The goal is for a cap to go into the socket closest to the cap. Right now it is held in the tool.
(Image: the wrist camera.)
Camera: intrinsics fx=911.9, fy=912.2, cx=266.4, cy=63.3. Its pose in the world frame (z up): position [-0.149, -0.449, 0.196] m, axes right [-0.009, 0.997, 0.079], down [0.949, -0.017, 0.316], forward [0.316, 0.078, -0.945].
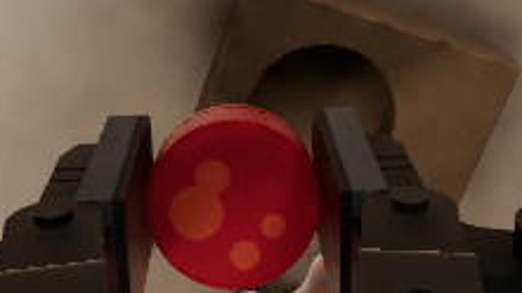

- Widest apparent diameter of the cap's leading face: 163 px
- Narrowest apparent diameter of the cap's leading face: 158 px
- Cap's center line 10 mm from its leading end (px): (234, 198)
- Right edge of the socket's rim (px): (394, 100)
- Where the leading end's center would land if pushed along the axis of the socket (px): (226, 121)
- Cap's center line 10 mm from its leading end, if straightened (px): (235, 210)
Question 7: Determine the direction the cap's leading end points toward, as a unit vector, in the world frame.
[0.21, 0.03, -0.98]
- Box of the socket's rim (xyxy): [245, 45, 395, 186]
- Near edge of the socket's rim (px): (305, 47)
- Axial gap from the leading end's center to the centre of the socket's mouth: 30.2 mm
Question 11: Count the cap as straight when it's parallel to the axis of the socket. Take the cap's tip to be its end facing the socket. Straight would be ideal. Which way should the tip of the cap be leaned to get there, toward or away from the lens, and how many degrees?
Toward the lens, 12°
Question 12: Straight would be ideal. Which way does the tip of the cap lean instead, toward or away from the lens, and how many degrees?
Away from the lens, 12°
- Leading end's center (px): (233, 184)
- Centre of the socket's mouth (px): (320, 117)
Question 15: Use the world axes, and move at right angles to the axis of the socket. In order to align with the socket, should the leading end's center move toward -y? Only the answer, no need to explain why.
No
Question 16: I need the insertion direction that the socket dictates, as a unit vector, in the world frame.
[0.00, 0.00, -1.00]
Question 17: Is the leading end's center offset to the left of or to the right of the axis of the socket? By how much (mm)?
19.6 mm left
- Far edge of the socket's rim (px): (334, 184)
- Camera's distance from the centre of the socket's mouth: 19.5 cm
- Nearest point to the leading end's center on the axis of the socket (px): (343, 179)
